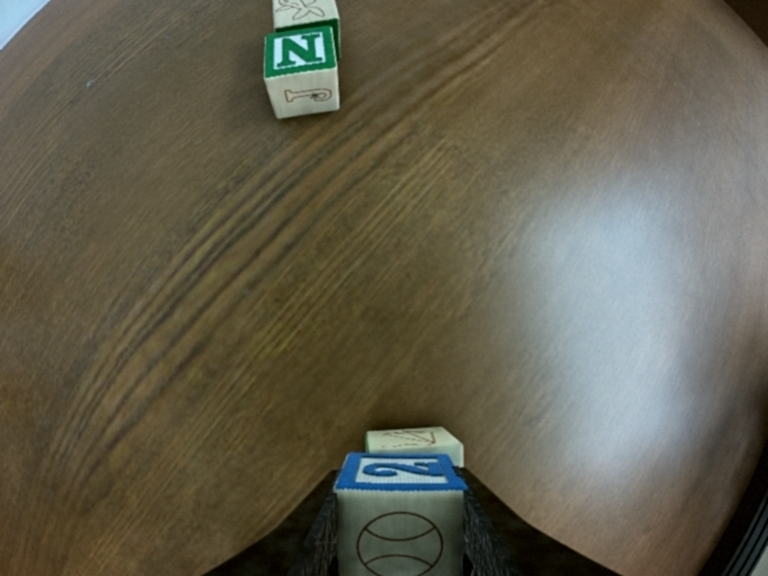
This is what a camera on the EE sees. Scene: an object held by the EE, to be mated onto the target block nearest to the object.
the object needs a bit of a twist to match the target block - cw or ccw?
ccw
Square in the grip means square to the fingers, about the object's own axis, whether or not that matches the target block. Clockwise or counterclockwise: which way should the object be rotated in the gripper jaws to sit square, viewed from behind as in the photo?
Counterclockwise
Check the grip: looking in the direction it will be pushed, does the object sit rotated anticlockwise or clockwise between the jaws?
It sits rotated clockwise between the jaws.
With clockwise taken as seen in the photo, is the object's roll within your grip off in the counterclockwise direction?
No
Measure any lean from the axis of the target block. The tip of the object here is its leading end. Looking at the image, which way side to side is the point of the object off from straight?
Right
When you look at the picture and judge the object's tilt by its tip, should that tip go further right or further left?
The tip should go further left.
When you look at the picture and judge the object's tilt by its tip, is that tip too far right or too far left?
The tip is too far right.
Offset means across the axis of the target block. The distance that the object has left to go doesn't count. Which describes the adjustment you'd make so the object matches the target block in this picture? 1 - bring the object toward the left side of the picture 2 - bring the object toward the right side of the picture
2
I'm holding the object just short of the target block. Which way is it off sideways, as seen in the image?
Left.
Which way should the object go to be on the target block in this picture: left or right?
right
